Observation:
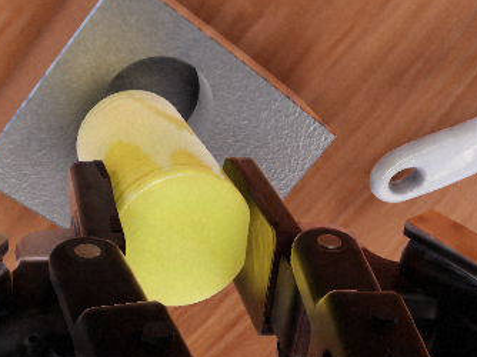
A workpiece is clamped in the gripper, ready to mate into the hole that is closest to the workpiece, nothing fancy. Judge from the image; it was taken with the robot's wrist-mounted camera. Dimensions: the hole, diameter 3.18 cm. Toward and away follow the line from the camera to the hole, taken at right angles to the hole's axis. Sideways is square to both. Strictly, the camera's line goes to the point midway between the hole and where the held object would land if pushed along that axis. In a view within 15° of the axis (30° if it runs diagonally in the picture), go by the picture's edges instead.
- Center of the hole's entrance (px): [157, 112]
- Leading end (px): [131, 143]
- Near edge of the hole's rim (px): [133, 62]
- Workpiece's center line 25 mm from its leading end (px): [149, 177]
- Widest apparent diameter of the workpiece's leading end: 111 px
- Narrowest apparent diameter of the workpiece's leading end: 103 px
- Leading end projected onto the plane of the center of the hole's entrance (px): [127, 132]
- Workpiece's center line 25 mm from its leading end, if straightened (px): [149, 185]

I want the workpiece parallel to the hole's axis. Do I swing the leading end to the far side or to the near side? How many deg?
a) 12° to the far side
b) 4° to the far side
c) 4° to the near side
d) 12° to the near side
c

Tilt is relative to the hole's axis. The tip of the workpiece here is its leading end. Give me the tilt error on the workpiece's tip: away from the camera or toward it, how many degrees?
Away from the camera, 4°

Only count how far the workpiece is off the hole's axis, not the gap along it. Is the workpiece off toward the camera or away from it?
away

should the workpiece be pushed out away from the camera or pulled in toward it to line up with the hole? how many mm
pulled in toward the camera, 1.5 mm

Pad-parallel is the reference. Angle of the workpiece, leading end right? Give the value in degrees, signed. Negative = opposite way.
-1
